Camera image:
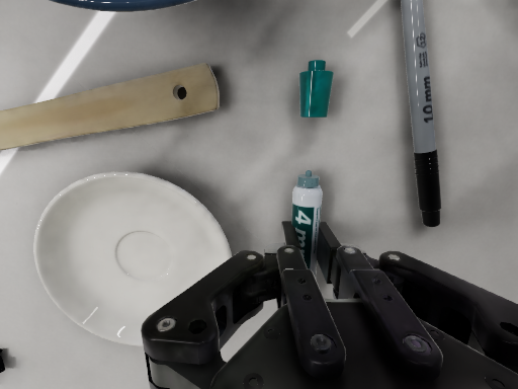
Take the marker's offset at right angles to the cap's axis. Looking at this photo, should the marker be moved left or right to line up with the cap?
It should be moved right.
